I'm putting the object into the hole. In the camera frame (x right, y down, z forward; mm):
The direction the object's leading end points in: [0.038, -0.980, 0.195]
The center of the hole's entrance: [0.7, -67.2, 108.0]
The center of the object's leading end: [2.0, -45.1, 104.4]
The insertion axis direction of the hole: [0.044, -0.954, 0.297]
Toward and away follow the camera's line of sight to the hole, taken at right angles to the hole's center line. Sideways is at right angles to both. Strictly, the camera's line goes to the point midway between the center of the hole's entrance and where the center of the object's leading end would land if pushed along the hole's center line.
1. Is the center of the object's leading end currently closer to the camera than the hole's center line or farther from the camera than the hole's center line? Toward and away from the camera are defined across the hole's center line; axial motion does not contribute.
Farther
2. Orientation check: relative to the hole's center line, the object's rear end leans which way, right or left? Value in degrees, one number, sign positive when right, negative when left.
+1
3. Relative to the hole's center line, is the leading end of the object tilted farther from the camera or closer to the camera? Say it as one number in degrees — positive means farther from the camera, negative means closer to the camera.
-6
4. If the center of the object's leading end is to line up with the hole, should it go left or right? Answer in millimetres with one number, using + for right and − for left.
-2
